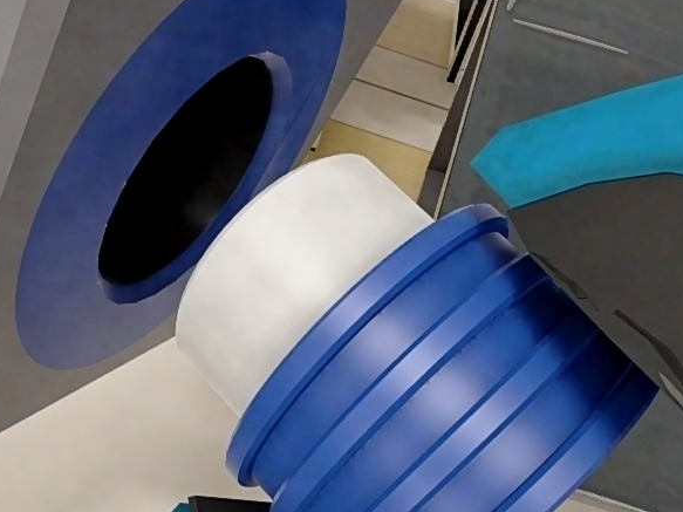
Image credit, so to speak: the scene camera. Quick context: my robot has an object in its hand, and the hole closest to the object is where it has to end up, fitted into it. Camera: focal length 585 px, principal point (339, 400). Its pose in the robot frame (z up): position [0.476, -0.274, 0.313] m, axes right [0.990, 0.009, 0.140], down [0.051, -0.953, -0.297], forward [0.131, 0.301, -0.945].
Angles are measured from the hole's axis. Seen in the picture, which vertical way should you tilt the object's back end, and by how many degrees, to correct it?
Up, 5.8°
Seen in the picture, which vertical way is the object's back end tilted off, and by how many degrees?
Down, 5.8°
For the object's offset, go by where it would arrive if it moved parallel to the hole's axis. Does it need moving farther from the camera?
Yes.
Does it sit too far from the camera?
No.
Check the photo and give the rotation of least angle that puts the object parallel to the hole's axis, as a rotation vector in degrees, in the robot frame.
[6, 7, 11]
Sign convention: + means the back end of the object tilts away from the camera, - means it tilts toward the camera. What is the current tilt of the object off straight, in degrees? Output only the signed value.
-12.8
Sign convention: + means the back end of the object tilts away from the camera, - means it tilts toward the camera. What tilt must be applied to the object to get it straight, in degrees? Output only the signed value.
+12.8
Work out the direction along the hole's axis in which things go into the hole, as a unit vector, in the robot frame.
[-0.81, 0.58, 0.11]
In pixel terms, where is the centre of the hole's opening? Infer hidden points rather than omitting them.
(202, 190)
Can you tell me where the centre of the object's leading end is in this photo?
(277, 263)
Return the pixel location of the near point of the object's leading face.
(225, 218)
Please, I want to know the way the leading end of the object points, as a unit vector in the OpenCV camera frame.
[-0.68, -0.71, 0.17]
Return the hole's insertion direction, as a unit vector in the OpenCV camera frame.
[-0.78, -0.62, -0.03]
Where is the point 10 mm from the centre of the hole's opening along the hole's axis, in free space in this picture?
(264, 241)
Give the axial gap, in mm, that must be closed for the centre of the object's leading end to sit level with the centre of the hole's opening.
14 mm
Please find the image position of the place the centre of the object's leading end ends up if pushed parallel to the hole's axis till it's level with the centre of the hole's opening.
(190, 192)
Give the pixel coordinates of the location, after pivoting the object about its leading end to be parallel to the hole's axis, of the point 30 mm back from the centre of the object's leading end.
(466, 415)
